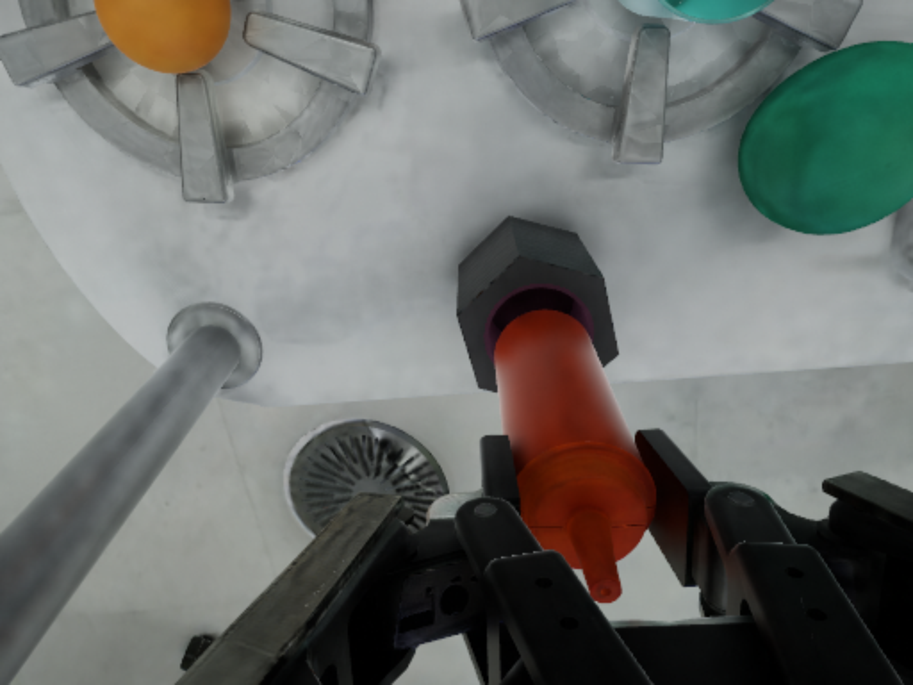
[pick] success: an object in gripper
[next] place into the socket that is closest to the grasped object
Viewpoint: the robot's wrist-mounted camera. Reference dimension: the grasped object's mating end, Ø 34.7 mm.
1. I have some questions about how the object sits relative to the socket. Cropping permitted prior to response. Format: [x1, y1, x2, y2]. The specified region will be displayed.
[340, 170, 820, 650]
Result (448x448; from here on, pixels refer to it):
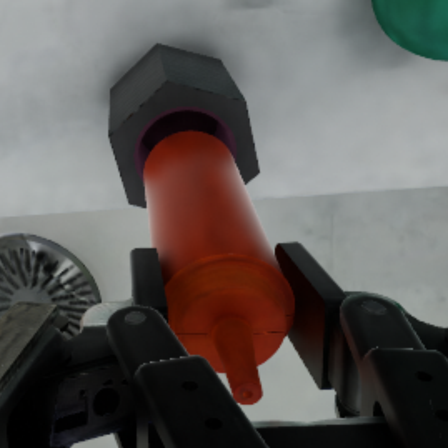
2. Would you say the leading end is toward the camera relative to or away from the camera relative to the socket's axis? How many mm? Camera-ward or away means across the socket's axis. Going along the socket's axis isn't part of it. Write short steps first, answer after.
Leading end at (188, 172), socket at (185, 155)
Gap along the axis ≈ 7.3 mm
Pushed straight in, it lands at (186, 164)
Its miss has a component of 9.6 px away from the camera
Scale that way ≈ 2.33 px/mm
Offset = 9.6 / 2.33 = 4.1 mm
=> away, 4.1 mm
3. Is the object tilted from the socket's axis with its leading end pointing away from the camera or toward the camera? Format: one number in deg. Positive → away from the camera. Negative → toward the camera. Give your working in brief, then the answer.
If it were straight, the object would be seen about 26° from end-on
It's seen about 26° from end-on
Its rear end leans 26 - 26 = 0°
=> 0
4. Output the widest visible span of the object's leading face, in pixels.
92 px
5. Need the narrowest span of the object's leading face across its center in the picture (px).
81 px
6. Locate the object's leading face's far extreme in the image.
(198, 211)
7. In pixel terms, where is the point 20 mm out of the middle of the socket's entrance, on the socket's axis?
(190, 177)
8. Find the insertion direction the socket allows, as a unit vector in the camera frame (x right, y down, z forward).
[0.02, -0.40, 0.91]
